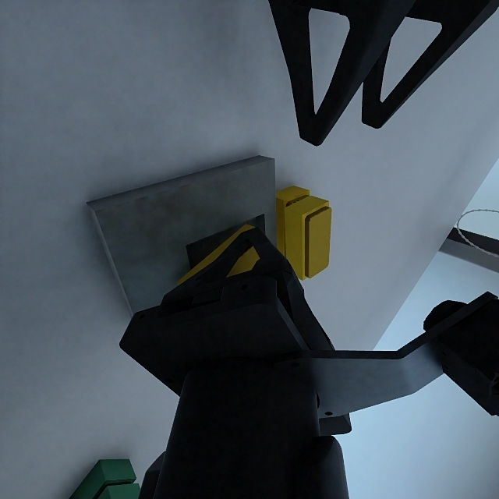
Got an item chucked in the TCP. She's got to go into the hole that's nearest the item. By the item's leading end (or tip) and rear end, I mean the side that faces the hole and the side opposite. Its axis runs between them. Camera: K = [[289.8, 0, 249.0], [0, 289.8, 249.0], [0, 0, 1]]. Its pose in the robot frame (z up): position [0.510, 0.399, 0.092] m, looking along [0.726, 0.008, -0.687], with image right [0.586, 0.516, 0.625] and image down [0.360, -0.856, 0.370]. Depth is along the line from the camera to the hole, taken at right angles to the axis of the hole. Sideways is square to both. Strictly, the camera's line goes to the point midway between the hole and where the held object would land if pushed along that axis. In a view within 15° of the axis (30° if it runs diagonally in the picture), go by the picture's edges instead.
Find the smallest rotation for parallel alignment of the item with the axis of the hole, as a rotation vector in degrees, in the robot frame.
[2, 10, 0]
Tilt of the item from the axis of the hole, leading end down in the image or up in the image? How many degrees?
2 degrees down
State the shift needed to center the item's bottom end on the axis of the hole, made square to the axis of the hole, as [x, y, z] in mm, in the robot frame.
[3.4, 13.4, 0.0]
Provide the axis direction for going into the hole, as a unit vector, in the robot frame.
[0.00, 0.00, -1.00]
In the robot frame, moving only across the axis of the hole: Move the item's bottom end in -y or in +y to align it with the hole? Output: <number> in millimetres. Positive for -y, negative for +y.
-13.4
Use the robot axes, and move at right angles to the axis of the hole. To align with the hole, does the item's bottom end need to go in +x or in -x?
+x
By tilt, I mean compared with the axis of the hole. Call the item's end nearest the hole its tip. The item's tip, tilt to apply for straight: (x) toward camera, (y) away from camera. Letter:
x
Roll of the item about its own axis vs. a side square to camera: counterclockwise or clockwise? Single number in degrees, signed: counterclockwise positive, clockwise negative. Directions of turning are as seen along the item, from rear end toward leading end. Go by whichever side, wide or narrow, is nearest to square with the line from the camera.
-17
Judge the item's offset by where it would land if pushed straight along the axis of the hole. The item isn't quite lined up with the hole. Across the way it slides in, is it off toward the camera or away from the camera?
toward
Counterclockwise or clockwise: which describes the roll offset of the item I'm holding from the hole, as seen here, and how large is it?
Counterclockwise, 20°.
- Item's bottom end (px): (223, 267)
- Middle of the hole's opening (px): (231, 249)
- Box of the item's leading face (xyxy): [176, 223, 264, 311]
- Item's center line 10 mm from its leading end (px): (230, 272)
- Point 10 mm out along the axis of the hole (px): (239, 255)
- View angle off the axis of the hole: 44 degrees
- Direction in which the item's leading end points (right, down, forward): [-0.53, -0.26, 0.81]
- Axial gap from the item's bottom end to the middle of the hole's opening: 6.6 mm
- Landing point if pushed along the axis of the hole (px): (218, 263)
